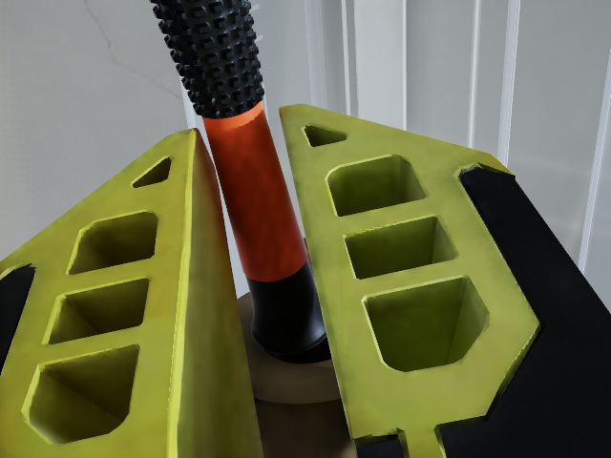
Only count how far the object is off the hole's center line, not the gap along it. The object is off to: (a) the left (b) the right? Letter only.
a

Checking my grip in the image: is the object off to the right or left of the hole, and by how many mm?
Left, 2.9 mm

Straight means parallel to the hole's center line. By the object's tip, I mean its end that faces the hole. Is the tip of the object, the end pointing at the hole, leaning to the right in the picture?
Yes

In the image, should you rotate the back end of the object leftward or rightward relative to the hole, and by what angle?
Rightward, 6°

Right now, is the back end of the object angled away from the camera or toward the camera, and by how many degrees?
Toward the camera, 6 degrees

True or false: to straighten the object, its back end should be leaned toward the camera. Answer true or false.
false
